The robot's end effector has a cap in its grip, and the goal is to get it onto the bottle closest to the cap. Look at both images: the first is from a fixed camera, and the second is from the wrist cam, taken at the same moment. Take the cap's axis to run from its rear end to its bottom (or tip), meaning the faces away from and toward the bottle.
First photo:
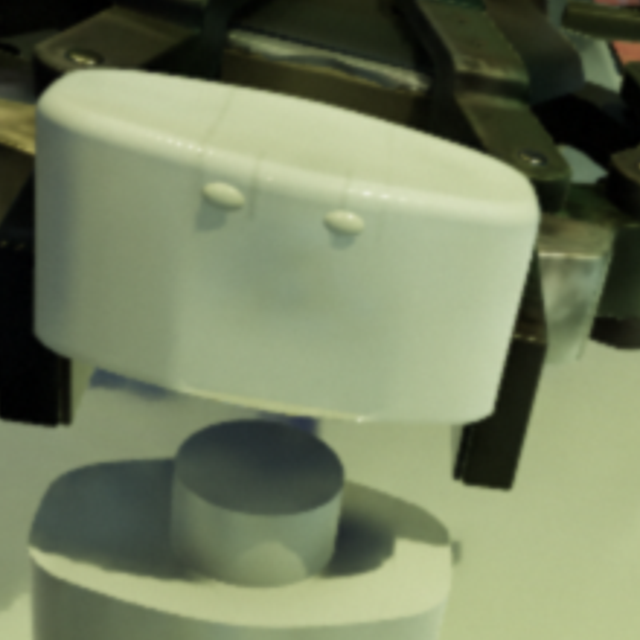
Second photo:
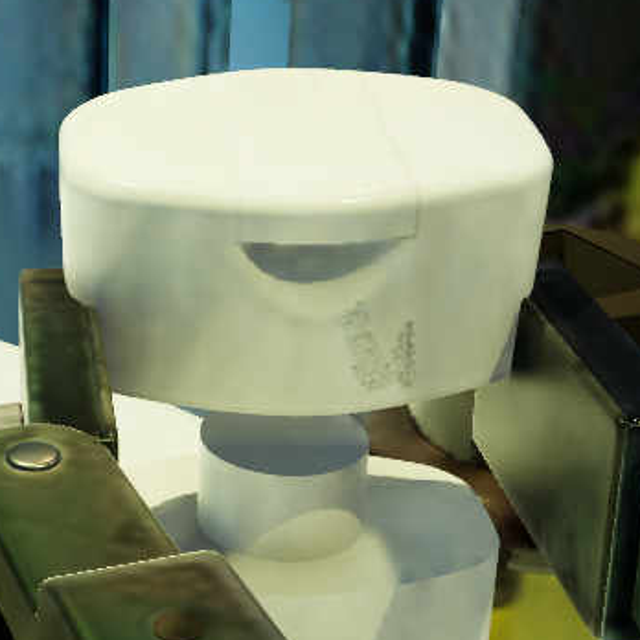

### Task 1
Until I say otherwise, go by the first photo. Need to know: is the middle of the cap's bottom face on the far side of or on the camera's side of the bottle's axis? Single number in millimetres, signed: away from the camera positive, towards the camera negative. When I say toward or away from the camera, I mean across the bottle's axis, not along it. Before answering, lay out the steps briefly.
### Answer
The first photo: bottom at [280, 352], bottle at [261, 465]
The second photo: bottom at [287, 330], bottle at [283, 432]
Let g be the gap along the axis, d the offset away from the first photo's camera, and s the offset to the right in the first photo
s ≈ 0.6 mm
In the first photo it looks 12.3 mm out along the axis: 0.8 g + 0.6 d = 12.3
In the second photo it looks 10.5 mm out along the axis: 0.88 g - 0.46 d - 0.11 s = 10.5
Solving: g = 13.4 mm, d = 2.6 mm
So: 2.6

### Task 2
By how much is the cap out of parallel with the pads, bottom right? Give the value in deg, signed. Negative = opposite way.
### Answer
-1

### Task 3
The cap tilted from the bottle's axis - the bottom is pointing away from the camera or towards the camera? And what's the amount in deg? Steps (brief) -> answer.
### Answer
Bottom at [280, 352]
20 mm back along its center line: [303, 167]
If it were straight, that would be at [299, 177]
The difference has a component of 12.7 px away from the camera
At about 4.3 px/mm, that's 12.7 / 4.3 = 3.0 mm
Its rear end leans asin(3.0 / 20) = 9° that way, so its bottom points towards the camera
So: towards, 9°

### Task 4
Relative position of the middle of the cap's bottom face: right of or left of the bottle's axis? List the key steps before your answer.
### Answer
Bottom at [280, 352], bottle at [261, 465]
Gap along the axis ≈ 13.3 mm
Pushed straight on, it lands at [269, 452]
Its miss has a component of 6.0 px right
Scale that way ≈ 9.45 px/mm
Offset = 6.0 / 9.45 = 0.6 mm
So: right

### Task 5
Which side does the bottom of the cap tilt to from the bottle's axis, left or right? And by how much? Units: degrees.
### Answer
left, 1°

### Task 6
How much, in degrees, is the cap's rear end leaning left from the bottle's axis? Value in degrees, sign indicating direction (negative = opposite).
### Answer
-1
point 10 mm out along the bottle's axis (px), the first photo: [269, 390]
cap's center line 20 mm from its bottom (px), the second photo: [299, 158]
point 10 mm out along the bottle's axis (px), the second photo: [287, 348]
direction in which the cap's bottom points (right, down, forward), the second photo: [0.03, 0.88, 0.48]
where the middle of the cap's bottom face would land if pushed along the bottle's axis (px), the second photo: [283, 444]

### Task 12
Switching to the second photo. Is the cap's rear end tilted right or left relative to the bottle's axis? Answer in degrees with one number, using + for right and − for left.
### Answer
1

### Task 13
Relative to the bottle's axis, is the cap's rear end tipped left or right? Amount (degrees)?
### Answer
right, 1°

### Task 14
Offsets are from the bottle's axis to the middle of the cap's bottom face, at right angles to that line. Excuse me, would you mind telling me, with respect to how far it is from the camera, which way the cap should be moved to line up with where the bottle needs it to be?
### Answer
Farther from the camera
